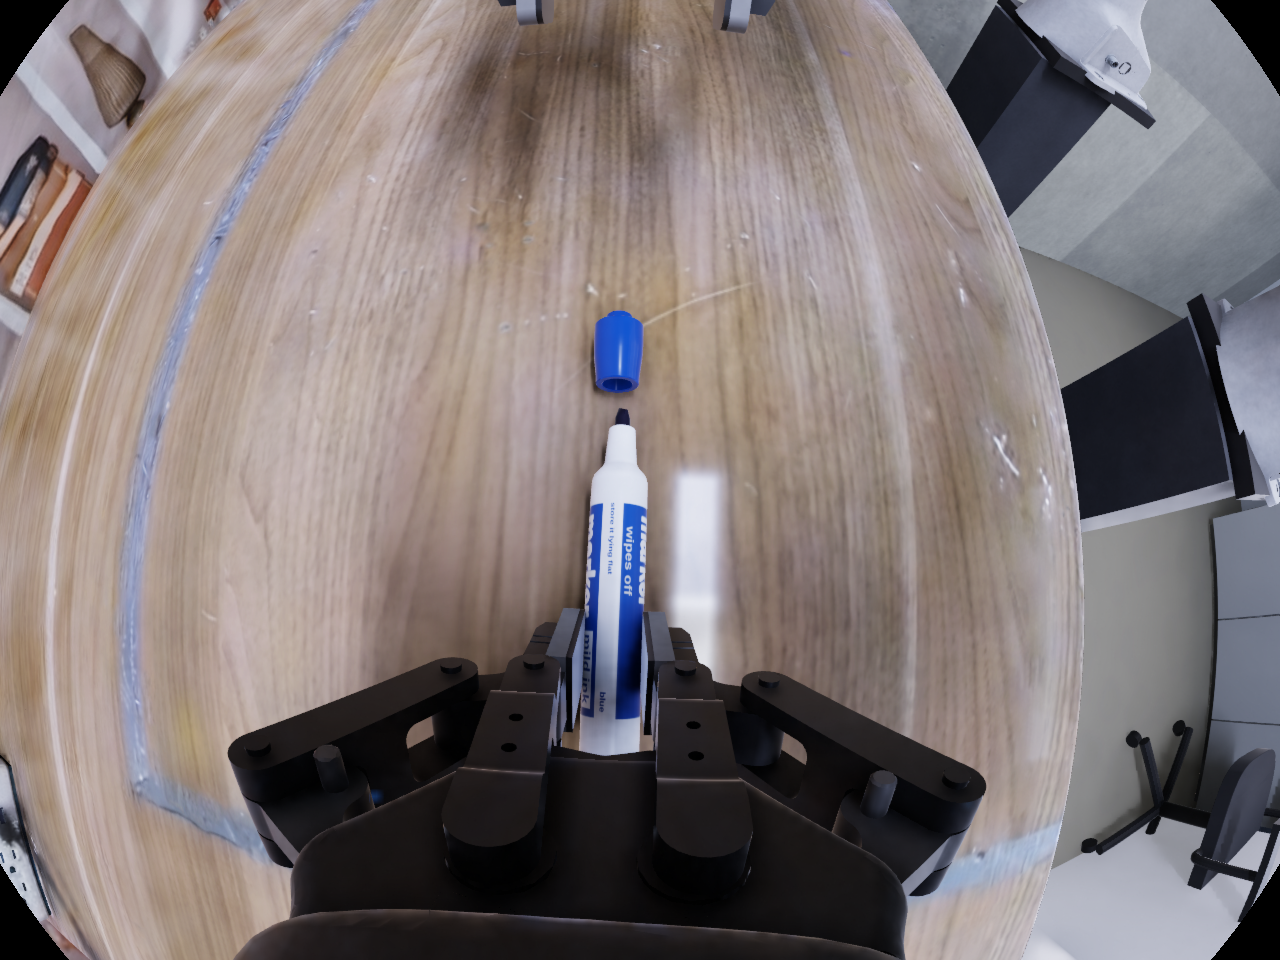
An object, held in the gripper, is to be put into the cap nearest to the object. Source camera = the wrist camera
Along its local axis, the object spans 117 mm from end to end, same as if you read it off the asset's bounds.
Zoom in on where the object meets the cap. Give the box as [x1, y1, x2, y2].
[550, 330, 730, 510]
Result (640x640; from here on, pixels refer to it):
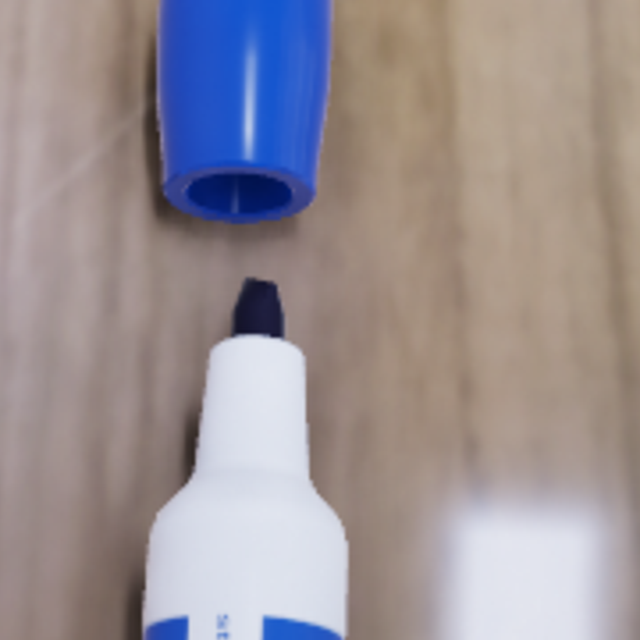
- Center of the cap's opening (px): (239, 195)
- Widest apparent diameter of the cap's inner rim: 106 px
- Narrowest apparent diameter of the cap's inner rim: 41 px
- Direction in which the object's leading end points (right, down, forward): [0.03, -0.96, 0.29]
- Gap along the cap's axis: 9.5 mm
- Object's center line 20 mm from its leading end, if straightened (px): (250, 473)
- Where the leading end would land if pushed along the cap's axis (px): (257, 182)
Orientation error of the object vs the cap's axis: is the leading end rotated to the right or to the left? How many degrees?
1 deg right
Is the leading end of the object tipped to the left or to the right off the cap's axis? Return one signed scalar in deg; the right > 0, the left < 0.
1
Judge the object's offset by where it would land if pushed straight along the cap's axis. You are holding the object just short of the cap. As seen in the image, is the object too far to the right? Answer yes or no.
Yes
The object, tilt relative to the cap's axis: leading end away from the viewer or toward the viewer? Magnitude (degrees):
4 deg away
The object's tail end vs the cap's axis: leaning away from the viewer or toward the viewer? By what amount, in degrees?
4 deg toward
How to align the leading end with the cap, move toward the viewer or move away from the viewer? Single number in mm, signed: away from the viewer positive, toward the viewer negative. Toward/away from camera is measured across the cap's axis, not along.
3.5
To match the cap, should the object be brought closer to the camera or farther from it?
Farther
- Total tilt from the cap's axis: 5 deg
